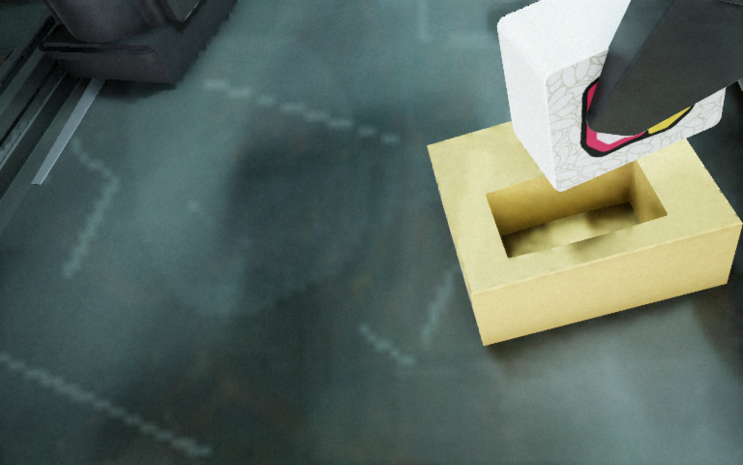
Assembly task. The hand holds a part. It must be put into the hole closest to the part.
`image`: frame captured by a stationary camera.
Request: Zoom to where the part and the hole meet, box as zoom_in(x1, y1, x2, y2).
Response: zoom_in(383, 0, 743, 360)
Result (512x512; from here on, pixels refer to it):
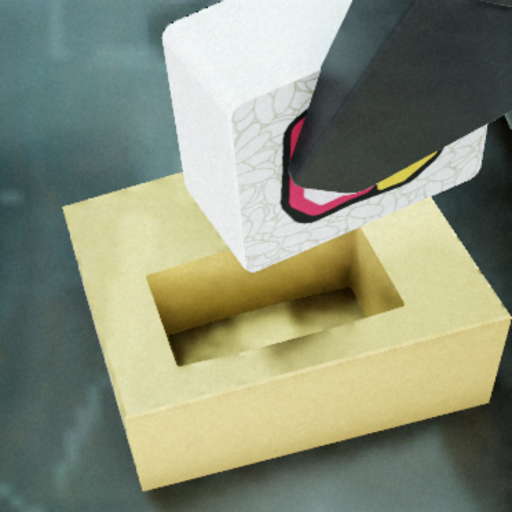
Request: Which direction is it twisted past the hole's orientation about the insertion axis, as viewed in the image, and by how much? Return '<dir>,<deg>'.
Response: counterclockwise,9
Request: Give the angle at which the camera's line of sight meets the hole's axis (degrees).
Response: 40°
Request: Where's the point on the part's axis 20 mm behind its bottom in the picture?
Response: [325, 77]
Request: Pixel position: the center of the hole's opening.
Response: [268, 289]
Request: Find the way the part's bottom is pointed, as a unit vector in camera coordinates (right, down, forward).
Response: [0.27, 0.60, 0.75]
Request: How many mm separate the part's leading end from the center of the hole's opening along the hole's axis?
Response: 21 mm
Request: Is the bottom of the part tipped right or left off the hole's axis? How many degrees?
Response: right, 1°
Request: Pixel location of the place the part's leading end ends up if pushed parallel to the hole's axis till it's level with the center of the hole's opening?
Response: [323, 276]
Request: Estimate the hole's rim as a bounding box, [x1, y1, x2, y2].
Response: [144, 215, 407, 369]
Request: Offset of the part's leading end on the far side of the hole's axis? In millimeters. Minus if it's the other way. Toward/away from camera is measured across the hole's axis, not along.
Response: +3
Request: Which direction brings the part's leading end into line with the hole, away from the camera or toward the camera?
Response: toward
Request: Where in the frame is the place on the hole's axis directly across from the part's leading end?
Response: [265, 200]
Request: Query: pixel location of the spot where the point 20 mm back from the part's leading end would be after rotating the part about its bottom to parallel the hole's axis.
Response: [328, 76]
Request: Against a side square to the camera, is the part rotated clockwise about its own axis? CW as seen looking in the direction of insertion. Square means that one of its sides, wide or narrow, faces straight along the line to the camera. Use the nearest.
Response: no
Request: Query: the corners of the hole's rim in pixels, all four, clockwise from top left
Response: [144, 273], [353, 215], [407, 307], [178, 369]
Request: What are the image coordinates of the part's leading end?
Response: [325, 184]
